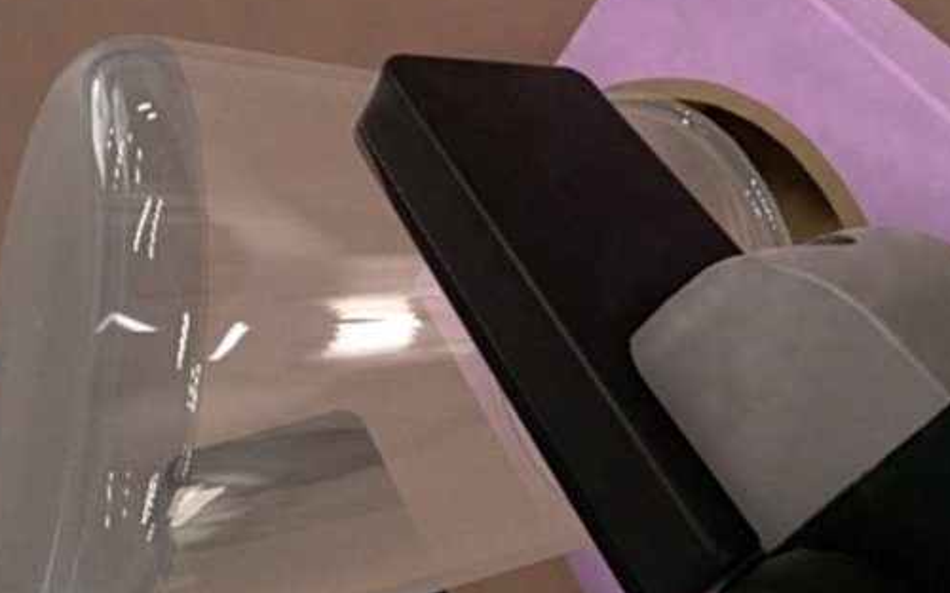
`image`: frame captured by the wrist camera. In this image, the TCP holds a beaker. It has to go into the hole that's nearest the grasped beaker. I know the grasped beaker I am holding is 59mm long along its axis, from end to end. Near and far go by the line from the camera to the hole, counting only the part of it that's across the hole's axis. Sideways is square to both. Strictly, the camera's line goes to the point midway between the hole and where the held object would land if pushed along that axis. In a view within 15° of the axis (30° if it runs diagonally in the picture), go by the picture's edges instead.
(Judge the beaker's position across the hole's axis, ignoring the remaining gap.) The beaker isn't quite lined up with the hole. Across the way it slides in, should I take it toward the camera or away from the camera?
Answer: away
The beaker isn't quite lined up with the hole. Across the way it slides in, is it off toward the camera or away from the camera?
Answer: toward
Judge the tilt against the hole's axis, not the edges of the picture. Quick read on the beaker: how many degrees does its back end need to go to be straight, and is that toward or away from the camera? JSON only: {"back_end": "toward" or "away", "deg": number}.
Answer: {"back_end": "toward", "deg": 3.7}
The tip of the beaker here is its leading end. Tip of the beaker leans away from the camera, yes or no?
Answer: No
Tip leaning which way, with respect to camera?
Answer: Toward the camera.
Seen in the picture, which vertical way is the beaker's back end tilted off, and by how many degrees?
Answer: Up, 7.5°
